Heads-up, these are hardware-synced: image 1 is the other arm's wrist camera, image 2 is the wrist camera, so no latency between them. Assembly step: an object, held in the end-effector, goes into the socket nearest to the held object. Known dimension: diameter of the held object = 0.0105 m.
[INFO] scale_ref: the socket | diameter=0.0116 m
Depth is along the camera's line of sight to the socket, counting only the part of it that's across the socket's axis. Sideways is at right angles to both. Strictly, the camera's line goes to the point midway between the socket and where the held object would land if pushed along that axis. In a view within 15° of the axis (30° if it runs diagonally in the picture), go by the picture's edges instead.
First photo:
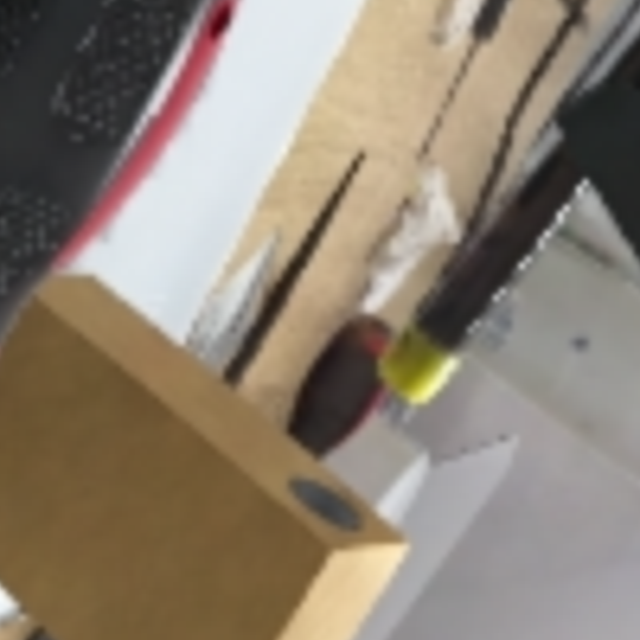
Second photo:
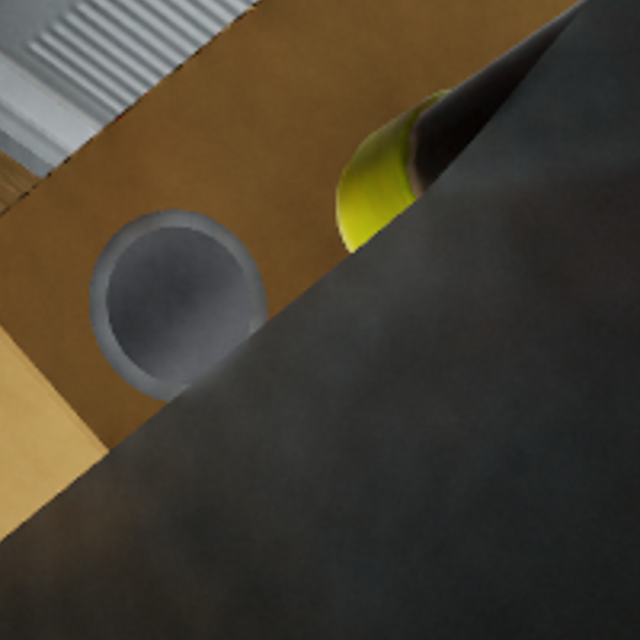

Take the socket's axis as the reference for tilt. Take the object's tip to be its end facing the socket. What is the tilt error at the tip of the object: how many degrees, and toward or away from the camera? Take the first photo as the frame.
5° away from the camera
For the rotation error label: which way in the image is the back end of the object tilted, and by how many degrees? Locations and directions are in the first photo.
Right, 7°
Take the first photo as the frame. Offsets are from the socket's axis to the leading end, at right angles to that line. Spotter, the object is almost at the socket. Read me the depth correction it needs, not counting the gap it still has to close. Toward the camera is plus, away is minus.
+3.5 mm
